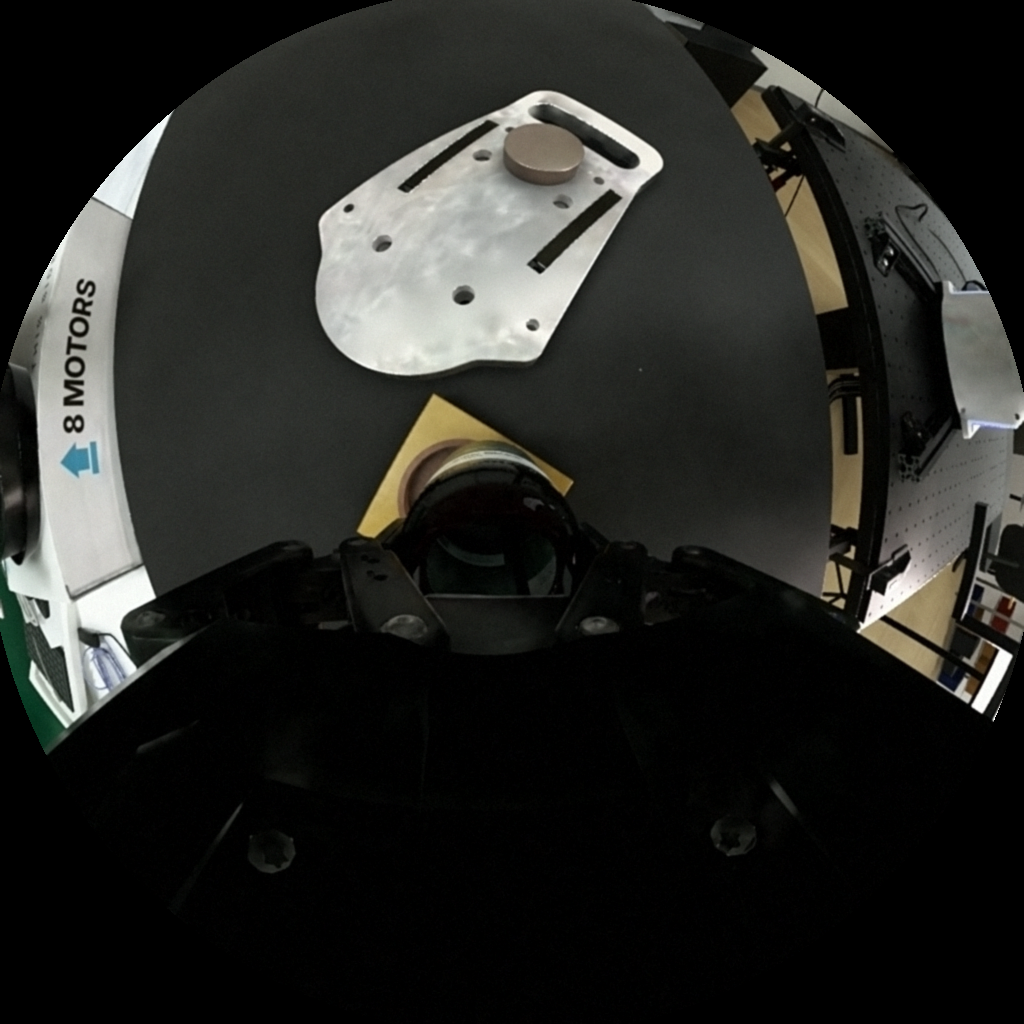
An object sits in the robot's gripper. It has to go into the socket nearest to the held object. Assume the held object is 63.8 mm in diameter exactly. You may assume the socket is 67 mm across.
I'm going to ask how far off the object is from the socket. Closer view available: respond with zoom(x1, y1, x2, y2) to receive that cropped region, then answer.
zoom(330, 400, 620, 690)
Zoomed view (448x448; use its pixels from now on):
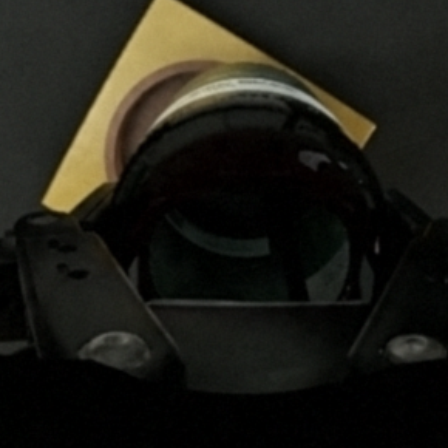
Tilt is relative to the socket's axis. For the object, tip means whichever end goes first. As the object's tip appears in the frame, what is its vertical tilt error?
Tip tilted up
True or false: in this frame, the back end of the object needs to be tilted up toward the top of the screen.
True
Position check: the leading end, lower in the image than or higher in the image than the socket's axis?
Higher
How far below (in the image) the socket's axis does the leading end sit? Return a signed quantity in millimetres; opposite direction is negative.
-5.2
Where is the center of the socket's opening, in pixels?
(200, 159)
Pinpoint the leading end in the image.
(245, 147)
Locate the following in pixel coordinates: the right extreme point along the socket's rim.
(289, 158)
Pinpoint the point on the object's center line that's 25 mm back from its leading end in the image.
(245, 166)
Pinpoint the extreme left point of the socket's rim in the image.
(114, 161)
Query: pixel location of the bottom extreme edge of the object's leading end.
(246, 224)
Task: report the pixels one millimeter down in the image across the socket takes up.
2.6
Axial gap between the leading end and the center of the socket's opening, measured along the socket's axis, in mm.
Hard to tell from nearly end-on: probably 0 to 18 mm. A side view would settle it.
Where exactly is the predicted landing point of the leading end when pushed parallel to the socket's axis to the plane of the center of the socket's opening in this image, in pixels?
(245, 145)
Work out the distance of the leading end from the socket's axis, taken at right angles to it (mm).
17.6
